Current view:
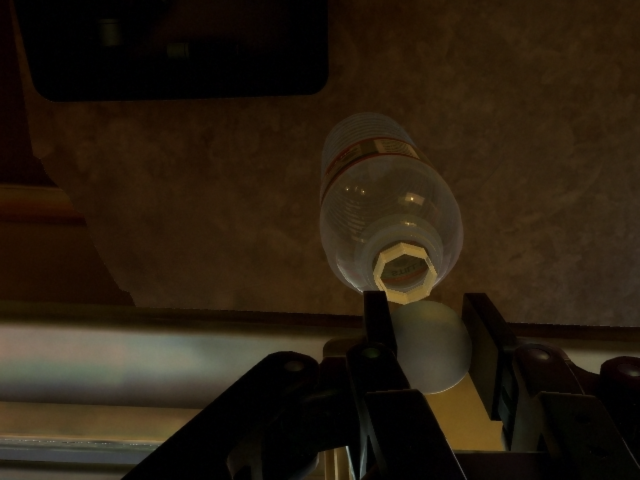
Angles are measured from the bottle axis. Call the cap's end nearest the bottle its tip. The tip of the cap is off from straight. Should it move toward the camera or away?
toward
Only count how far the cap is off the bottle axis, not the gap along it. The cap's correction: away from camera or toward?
Toward the camera.
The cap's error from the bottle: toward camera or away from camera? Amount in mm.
Away from camera, 6.2 mm.
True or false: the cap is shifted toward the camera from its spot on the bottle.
False
